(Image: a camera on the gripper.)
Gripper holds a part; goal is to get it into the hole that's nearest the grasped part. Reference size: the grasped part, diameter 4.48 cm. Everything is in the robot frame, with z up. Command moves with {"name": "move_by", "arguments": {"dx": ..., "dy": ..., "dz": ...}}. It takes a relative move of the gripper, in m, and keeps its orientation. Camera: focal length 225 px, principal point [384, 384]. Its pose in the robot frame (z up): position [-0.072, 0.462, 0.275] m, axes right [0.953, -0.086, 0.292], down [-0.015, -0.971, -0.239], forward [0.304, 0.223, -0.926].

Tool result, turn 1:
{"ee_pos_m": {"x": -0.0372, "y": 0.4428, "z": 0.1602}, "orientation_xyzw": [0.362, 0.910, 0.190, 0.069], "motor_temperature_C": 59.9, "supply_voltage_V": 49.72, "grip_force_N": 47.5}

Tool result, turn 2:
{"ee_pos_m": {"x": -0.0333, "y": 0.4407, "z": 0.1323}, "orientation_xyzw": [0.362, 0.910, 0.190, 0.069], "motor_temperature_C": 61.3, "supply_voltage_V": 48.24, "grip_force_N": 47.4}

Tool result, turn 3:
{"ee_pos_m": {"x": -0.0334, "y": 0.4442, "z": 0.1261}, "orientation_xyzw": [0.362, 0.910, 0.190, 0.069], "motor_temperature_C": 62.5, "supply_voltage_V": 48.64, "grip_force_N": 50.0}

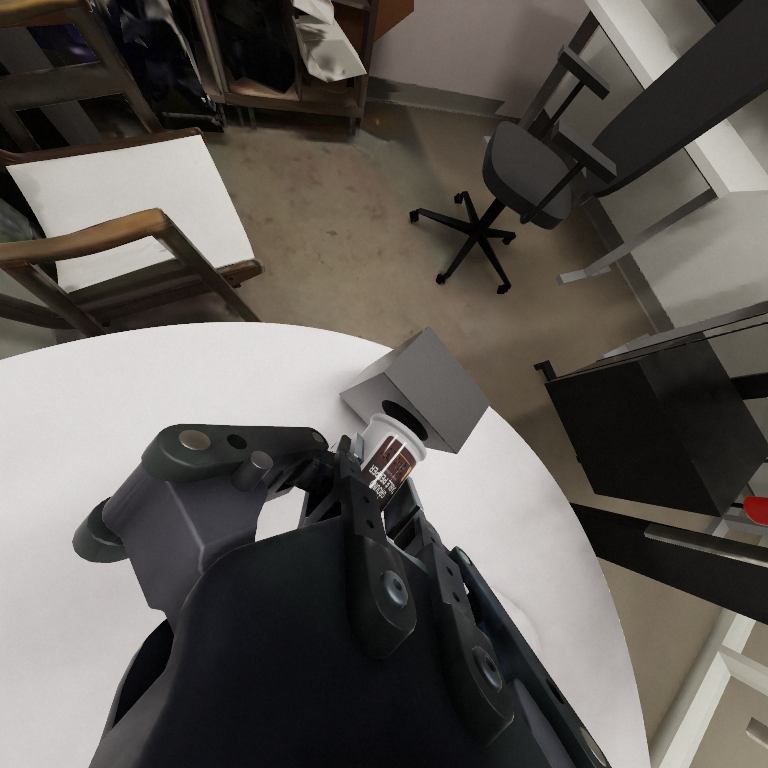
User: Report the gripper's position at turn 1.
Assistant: {"x": -0.0372, "y": 0.4428, "z": 0.1602}
